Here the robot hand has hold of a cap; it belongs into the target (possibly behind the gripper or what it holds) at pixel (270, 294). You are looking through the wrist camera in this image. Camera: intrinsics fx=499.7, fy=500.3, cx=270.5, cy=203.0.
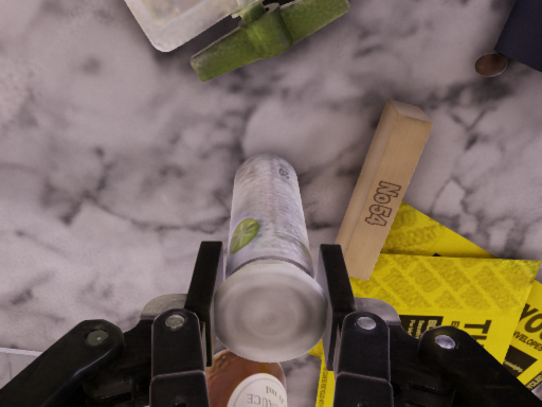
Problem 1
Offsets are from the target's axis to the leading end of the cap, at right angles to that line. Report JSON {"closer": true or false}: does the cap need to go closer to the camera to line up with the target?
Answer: {"closer": false}
